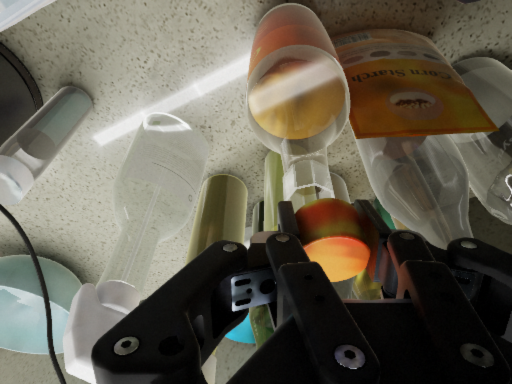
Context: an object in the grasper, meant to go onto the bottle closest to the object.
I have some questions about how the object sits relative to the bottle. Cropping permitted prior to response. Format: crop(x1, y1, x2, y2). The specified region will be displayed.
crop(230, 170, 380, 320)
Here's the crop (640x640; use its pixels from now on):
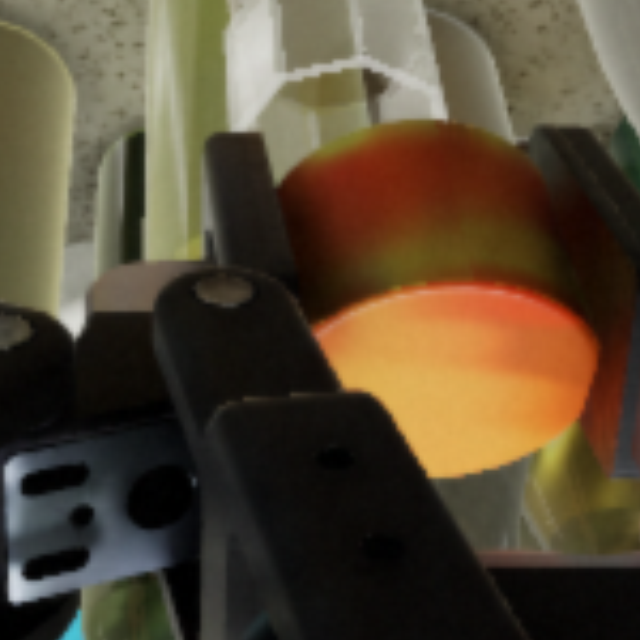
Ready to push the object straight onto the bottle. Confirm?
Not yet. Move the object 5.4 mm left and 1.8 mm to the near side. Then guide it straight on.
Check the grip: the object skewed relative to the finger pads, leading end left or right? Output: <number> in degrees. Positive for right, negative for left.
0
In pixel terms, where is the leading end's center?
(404, 218)
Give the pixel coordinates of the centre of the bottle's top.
(342, 142)
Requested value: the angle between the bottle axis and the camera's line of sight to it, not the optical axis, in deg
43°
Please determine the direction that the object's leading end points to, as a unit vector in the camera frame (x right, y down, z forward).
[0.00, -0.66, 0.75]
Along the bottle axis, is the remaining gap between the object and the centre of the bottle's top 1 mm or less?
No
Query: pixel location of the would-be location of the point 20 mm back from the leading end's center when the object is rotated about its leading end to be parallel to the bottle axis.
(428, 365)
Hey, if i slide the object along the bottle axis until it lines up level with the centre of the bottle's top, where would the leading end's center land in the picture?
(392, 147)
